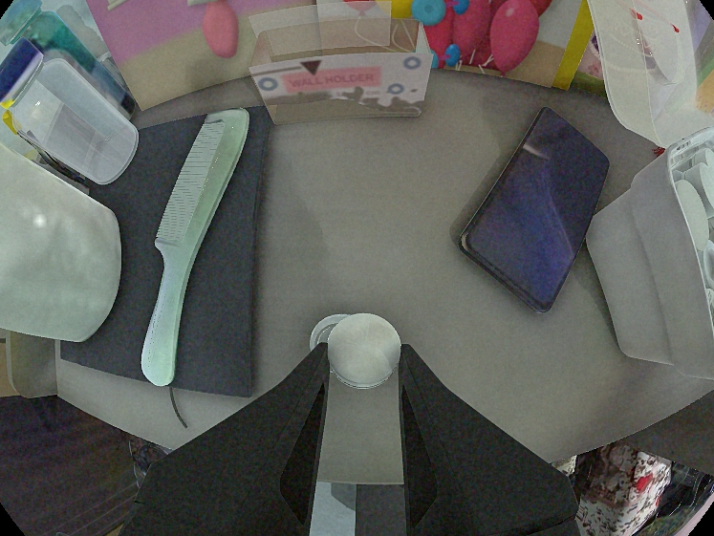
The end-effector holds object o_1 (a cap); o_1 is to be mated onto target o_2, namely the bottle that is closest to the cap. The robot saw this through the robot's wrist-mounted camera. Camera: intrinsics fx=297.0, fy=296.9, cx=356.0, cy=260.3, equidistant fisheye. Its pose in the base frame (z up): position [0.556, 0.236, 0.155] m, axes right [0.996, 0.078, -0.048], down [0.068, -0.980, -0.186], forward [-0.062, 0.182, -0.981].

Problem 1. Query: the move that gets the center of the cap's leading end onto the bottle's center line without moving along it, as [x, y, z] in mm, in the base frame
[-11.8, 0.8, 0.0]

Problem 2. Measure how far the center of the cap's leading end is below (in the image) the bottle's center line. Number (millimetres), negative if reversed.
+1.7

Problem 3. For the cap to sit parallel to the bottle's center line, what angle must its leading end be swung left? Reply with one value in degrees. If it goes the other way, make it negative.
-3.0

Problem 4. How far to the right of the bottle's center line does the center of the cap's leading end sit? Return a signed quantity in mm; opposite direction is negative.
+11.7

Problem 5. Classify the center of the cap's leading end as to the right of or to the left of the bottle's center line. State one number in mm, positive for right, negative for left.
+11.7

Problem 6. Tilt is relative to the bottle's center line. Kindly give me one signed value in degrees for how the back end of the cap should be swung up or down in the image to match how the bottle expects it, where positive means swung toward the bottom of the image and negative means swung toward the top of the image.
+20.6°

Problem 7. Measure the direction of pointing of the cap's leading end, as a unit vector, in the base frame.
[-0.03, -0.35, -0.93]

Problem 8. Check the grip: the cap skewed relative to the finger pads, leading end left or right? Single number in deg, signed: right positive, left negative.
-2.0
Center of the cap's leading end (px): [363, 354]
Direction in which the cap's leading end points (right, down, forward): [-0.01, 0.52, 0.85]
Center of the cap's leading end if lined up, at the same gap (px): [333, 350]
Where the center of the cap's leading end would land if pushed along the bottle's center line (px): [364, 350]
